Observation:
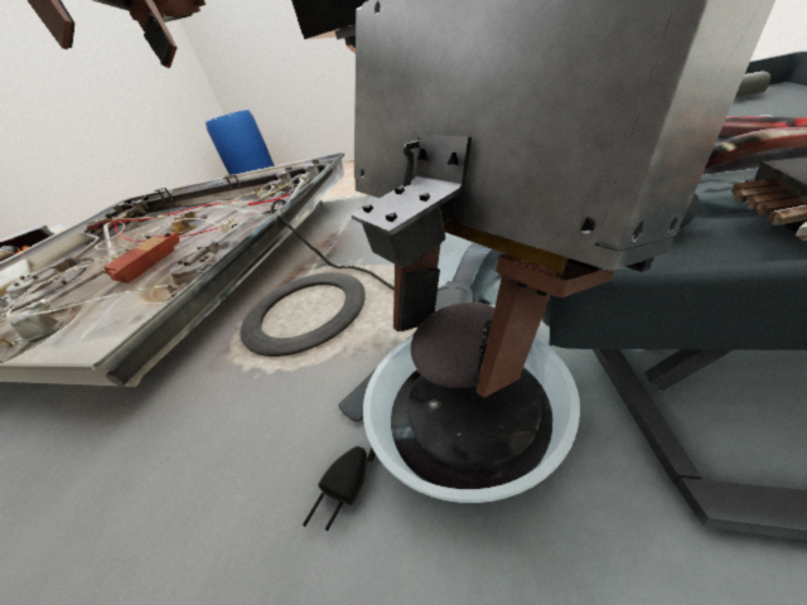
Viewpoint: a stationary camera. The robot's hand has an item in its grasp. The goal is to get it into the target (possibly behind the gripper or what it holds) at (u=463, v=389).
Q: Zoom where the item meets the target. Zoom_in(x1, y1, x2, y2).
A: zoom_in(260, 190, 670, 600)
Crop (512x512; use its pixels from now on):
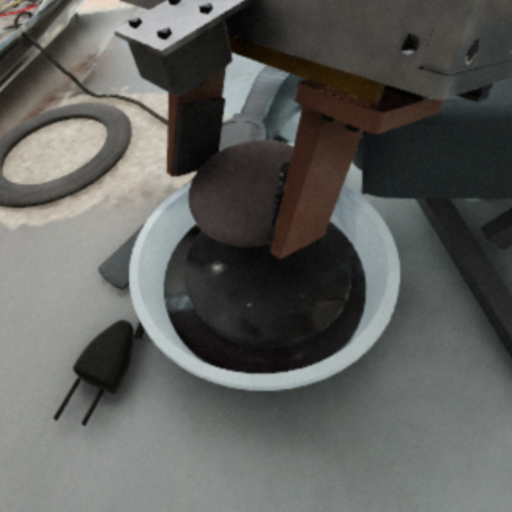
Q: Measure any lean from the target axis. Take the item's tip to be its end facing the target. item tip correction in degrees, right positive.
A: -5.7
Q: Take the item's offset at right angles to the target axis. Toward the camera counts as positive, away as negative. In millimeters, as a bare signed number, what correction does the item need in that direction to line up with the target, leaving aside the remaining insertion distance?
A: 20.3
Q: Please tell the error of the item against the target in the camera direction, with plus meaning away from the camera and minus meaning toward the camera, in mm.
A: +20.3 mm
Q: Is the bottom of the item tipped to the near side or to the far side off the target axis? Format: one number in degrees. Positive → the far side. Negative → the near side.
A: 5.7
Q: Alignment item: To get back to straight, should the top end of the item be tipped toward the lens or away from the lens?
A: The top end should be tipped 5.7° away from the lens.
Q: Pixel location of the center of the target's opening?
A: (254, 249)
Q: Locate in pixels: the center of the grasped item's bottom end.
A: (252, 191)
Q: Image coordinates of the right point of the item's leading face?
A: (318, 177)
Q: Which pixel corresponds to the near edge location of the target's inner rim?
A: (274, 373)
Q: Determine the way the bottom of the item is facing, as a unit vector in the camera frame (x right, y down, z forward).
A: [0.31, 0.70, 0.64]
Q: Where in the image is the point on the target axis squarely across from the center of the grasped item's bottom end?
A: (250, 226)
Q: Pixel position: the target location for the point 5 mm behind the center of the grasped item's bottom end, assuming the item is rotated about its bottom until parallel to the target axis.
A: (251, 183)
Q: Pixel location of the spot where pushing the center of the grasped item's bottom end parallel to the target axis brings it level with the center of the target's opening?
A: (255, 213)
